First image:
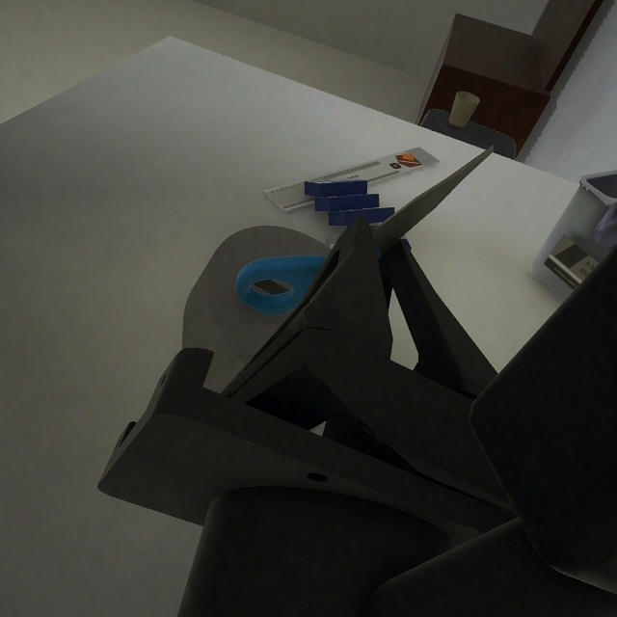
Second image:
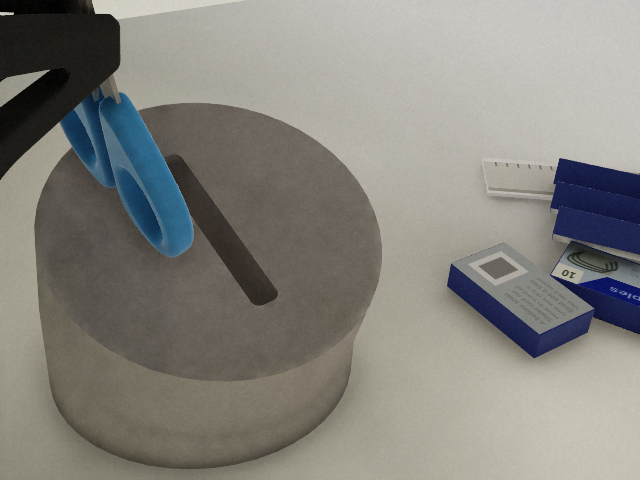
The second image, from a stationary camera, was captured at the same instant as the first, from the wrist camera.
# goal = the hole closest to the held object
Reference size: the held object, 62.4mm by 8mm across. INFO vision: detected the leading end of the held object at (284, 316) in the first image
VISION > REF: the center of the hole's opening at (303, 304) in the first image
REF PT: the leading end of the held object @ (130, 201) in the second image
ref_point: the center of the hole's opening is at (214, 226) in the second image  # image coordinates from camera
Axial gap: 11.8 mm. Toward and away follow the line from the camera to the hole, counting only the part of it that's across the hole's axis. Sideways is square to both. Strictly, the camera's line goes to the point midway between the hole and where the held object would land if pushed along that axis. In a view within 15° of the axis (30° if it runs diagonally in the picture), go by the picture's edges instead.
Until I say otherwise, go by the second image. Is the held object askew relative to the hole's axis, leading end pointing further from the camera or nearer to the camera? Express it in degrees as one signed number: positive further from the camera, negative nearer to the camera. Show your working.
Leading end at (130, 201)
30 mm back along its center line: (114, 141)
If it were straight, that would be at (134, 133)
The difference has a component of 9.7 px nearer to the camera
At about 2.73 px/mm, that's 9.7 / 2.73 = 3.6 mm
Its back end leans asin(3.6 / 30) = 7° that way, so its leading end points further from the camera
So: 7

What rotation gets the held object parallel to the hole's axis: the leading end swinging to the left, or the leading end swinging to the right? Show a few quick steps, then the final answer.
Leading end at (130, 201)
30 mm back along its center line: (114, 141)
If it were straight, that would be at (134, 133)
The difference has a component of 18.8 px to the left
At about 3.76 px/mm, that's 18.8 / 3.76 = 5.0 mm
Its back end leans asin(5.0 / 30) = 10° that way, so its leading end points to the right
So: Left

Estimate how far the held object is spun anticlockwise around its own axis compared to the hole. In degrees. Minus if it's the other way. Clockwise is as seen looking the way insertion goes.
6

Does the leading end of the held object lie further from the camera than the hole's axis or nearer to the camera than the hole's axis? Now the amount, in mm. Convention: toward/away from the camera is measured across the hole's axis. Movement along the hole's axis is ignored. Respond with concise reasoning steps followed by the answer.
The second image: leading end at (130, 201), hole at (214, 226)
The first image: leading end at (284, 316), hole at (303, 304)
Let g be the gap along the axis, d the offset away from the second image's camera, and s the offset to the right in the second image
s ≈ -26.3 mm
In the second image it looks 2.6 mm out along the axis: 0.61 g + 0.79 d + 0.06 s = 2.6
In the first image it looks -2.5 mm across the axis (right is positive): -0.97 d + 0.24 s = -2.5
Solving: g = 11.9 mm, d = -3.9 mm
So: 3.9 mm nearer

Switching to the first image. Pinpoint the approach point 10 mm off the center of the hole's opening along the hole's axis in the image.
(312, 294)

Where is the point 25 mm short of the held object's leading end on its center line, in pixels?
(308, 297)

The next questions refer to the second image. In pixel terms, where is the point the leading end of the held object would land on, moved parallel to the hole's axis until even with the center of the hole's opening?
(128, 225)

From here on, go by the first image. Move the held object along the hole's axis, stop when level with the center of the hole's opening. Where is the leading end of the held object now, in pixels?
(274, 328)
